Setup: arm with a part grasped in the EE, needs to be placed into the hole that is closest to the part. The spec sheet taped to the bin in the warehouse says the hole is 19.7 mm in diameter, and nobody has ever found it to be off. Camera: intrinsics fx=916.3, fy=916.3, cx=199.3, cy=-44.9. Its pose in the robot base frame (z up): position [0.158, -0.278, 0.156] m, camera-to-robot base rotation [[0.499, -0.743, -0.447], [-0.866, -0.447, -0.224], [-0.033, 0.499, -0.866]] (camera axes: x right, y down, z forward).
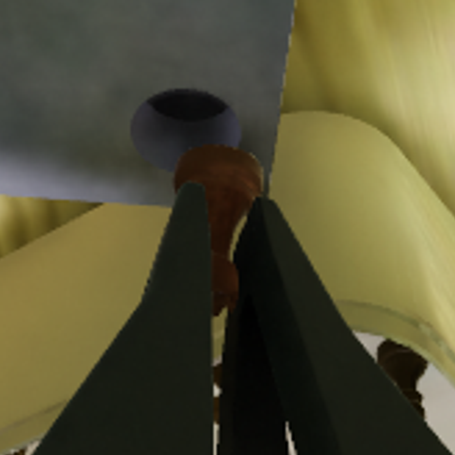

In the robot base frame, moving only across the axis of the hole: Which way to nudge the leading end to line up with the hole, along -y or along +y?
+y

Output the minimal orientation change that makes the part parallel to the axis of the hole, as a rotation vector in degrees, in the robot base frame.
[-3, 12, 0]

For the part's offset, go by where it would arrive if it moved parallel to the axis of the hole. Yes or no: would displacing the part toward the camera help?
Yes

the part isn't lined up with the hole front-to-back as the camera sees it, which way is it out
back, away from the camera

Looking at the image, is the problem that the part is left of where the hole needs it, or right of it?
It's right of it.

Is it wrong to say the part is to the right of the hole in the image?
No

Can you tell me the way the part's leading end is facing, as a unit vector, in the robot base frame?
[0.21, 0.06, -0.98]

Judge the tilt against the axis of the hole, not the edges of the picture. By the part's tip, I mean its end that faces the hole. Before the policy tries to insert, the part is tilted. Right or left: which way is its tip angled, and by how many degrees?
Right, 3 degrees

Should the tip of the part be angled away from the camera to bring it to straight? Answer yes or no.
yes

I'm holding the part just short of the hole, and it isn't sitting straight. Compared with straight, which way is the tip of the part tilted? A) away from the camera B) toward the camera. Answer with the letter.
B

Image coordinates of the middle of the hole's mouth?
(185, 132)

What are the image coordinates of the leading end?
(218, 169)

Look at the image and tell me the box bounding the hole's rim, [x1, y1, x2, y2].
[130, 88, 240, 173]

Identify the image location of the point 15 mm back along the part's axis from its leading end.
(212, 247)

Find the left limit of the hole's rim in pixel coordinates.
(130, 129)

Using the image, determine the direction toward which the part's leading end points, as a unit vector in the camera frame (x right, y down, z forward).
[0.09, -0.67, 0.74]

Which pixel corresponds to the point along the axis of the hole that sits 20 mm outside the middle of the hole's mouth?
(179, 216)

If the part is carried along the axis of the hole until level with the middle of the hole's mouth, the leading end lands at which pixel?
(219, 150)

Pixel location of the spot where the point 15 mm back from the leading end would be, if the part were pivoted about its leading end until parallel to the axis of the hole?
(217, 235)
